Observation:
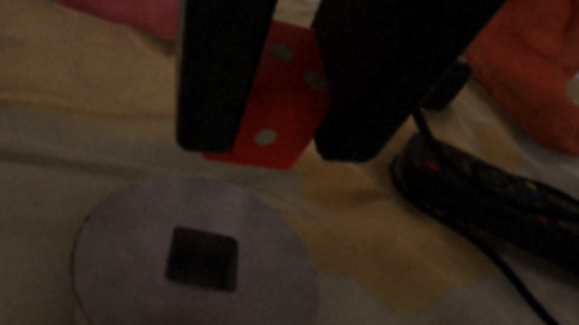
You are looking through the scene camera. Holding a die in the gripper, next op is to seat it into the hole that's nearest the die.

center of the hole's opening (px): [204, 257]
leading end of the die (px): [242, 131]
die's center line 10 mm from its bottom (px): [265, 84]
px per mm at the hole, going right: 4.3
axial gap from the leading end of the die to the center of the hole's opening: 33.4 mm
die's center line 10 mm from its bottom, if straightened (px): [262, 74]
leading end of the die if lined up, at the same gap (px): [246, 139]
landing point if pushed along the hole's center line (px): [201, 250]

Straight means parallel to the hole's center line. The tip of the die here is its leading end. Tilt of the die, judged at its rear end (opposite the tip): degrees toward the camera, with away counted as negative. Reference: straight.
13°

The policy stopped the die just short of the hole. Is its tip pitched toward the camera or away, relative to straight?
Its tip is pitched away from the camera.

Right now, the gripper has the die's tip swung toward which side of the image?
Left

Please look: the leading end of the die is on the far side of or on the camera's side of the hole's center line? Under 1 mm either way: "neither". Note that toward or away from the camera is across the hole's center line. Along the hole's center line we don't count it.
far side

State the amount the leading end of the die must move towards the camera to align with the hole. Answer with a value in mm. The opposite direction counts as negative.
1.8

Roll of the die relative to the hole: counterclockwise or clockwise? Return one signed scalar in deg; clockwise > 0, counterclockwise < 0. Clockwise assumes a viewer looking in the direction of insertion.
-10

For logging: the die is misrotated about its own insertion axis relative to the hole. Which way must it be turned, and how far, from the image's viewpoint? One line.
clockwise 10 degrees

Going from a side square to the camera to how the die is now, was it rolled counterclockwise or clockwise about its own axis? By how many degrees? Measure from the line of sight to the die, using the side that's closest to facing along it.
25 deg counterclockwise
